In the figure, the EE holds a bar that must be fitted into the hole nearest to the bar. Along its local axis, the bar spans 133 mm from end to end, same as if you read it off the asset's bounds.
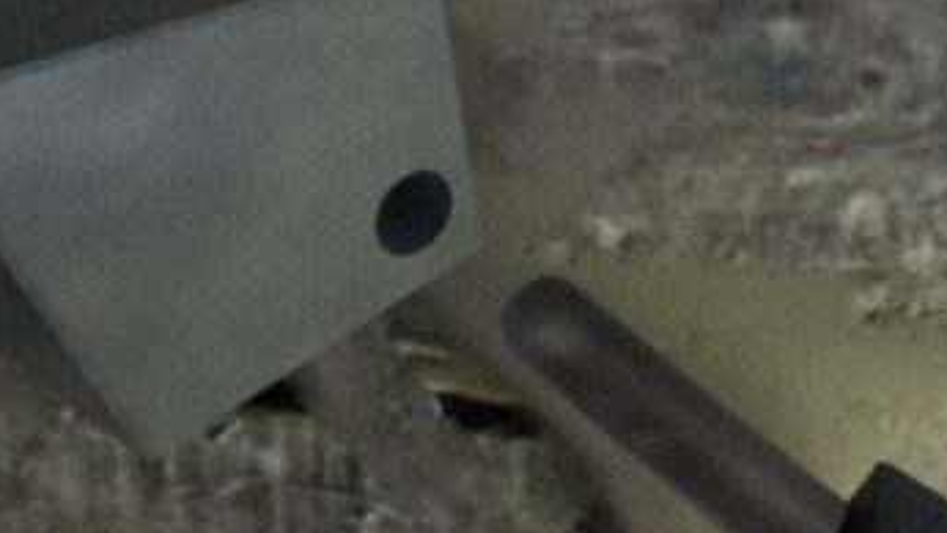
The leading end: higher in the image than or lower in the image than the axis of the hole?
lower
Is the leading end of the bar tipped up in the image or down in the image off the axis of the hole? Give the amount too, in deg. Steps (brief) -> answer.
Leading end at [519, 300]
30 mm back along its center line: [694, 439]
If it were straight, that would be at [711, 402]
The difference has a component of 41.5 px down in the image
At about 8.35 px/mm, that's 41.5 / 8.35 = 5.0 mm
Its back end leans asin(5.0 / 30) = 10° that way, so its leading end points up in the image
Answer: 10° up
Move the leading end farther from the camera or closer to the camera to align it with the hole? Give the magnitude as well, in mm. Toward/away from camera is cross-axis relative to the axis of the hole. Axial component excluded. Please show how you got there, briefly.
Leading end at [519, 300], hole at [415, 213]
Gap along the axis ≈ 27.1 mm
Pushed straight in, it lands at [372, 221]
Its miss has a component of 33.0 px closer to the camera
Scale that way ≈ 5.2 px/mm
Offset = 33.0 / 5.2 = 6.3 mm
Answer: 6.3 mm farther
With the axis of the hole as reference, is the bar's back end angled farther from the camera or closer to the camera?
farther
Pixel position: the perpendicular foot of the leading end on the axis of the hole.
[556, 286]
